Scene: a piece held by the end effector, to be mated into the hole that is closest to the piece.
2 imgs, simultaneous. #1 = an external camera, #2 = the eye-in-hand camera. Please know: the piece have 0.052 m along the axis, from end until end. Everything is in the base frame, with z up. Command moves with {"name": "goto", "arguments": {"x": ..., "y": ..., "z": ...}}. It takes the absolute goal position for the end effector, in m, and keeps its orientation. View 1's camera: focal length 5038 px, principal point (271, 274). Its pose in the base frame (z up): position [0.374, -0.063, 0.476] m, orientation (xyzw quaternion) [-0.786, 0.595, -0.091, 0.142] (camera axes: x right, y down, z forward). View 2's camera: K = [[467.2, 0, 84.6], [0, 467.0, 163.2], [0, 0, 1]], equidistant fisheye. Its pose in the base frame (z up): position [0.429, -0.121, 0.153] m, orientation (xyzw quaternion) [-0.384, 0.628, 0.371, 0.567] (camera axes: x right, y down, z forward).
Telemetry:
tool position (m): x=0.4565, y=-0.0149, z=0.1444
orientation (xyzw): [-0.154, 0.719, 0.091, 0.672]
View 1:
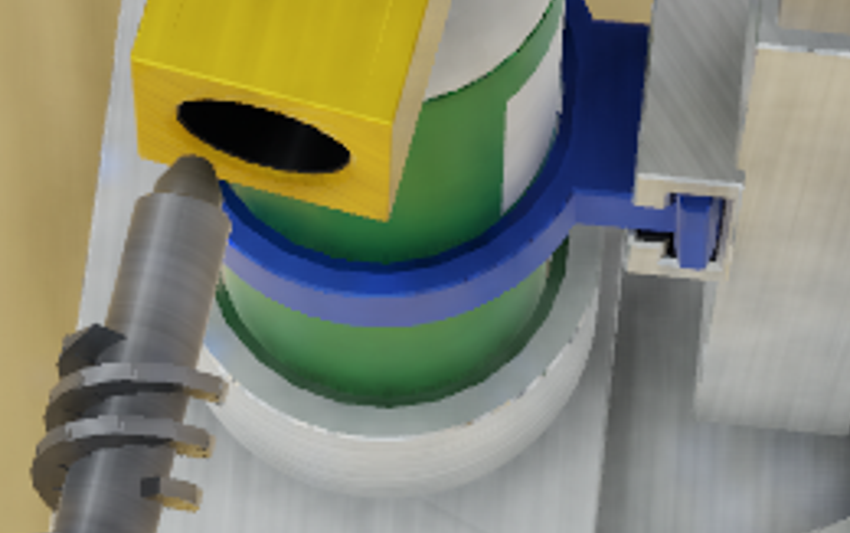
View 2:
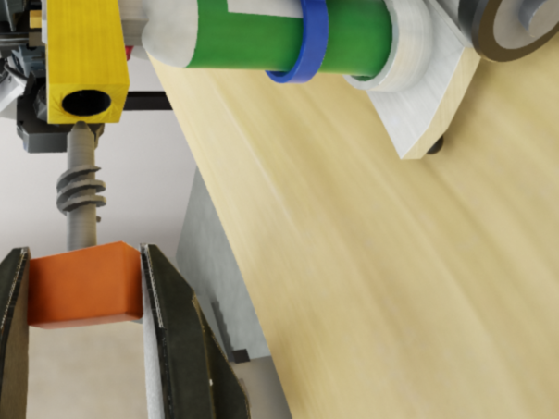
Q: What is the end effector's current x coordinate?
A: 0.4565
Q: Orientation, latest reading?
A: [-0.154, 0.719, 0.091, 0.672]
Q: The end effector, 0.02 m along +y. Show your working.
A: Now at x=0.4565, y=-0.0149, z=0.1444
Move by x=0.0000, y=0.0200, z=0.0000
x: 0.4565 + 0.0000 = 0.4565
y: -0.0149 + 0.0200 = 0.0051
z: 0.1444 + 0.0000 = 0.1444
Answer: {"name": "goto", "arguments": {"x": 0.4565, "y": 0.0051, "z": 0.1444}}
